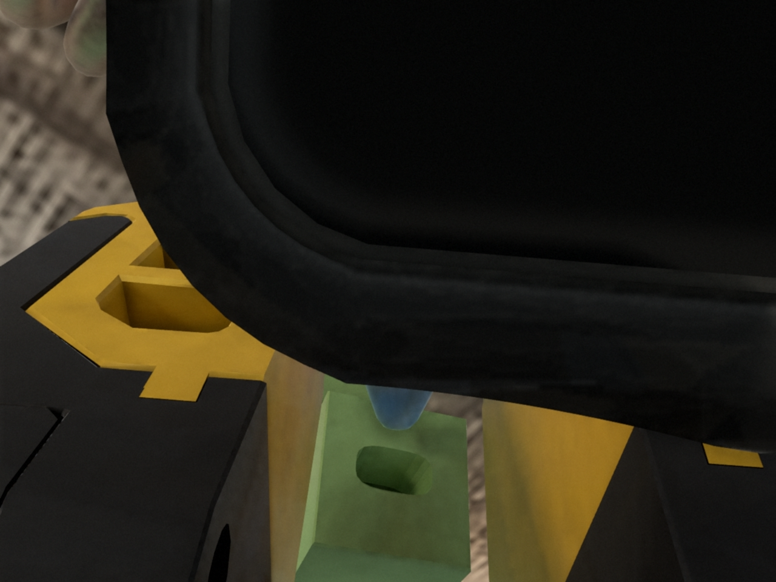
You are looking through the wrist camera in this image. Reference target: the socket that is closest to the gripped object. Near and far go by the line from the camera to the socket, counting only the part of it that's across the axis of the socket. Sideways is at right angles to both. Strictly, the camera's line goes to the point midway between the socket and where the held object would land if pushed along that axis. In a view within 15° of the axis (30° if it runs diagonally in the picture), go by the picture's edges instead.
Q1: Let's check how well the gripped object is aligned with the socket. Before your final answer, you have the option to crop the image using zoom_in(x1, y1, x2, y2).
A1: zoom_in(290, 330, 500, 540)
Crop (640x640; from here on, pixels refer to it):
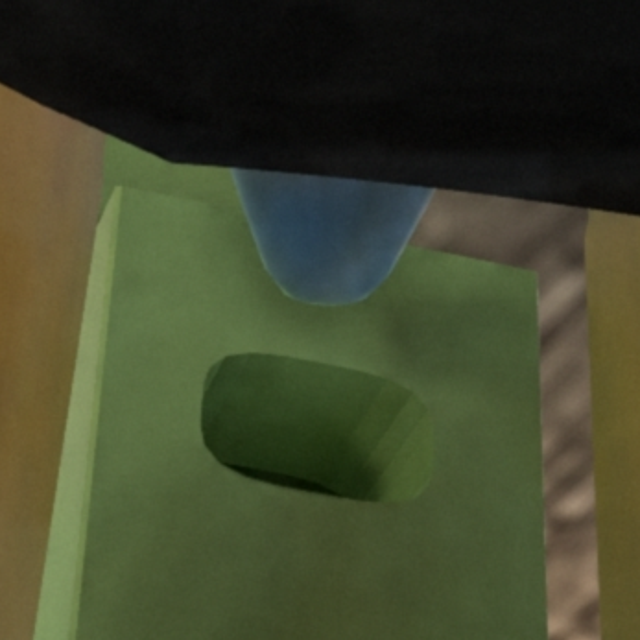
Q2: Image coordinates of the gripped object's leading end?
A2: [324, 287]
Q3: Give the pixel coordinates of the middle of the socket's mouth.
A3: [318, 426]
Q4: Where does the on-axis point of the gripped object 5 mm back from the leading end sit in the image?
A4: [328, 235]
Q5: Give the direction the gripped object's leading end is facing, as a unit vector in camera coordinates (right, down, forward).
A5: [-0.04, 0.70, 0.72]
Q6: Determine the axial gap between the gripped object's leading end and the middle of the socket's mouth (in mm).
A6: 4
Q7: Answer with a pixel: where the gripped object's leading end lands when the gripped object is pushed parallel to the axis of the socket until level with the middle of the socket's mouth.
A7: [301, 326]
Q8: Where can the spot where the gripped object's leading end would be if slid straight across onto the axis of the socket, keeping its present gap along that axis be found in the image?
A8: [343, 389]
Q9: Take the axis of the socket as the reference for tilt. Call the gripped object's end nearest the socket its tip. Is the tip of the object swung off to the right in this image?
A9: Yes.
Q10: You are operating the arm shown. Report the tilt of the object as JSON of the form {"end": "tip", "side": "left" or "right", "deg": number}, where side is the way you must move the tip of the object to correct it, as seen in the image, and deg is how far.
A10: {"end": "tip", "side": "left", "deg": 14.8}
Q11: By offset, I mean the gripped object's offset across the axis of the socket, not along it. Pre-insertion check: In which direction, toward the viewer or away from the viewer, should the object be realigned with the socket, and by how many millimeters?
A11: Toward the viewer, 5 mm
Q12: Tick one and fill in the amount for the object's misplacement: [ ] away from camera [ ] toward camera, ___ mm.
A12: Away from camera, 5 mm
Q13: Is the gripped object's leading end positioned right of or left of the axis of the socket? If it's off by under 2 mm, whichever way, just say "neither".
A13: left
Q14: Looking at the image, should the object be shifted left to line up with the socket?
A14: No
